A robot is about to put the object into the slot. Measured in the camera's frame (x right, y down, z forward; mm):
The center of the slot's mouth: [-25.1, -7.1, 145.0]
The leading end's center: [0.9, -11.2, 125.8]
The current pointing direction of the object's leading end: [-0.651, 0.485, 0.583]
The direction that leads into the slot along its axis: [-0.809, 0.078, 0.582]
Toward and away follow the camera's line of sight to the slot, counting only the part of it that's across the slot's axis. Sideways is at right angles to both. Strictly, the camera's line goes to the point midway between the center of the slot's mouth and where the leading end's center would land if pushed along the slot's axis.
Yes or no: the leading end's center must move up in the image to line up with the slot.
no
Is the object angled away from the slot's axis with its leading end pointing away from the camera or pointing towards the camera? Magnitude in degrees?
away, 1.8 degrees
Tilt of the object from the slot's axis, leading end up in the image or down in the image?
down
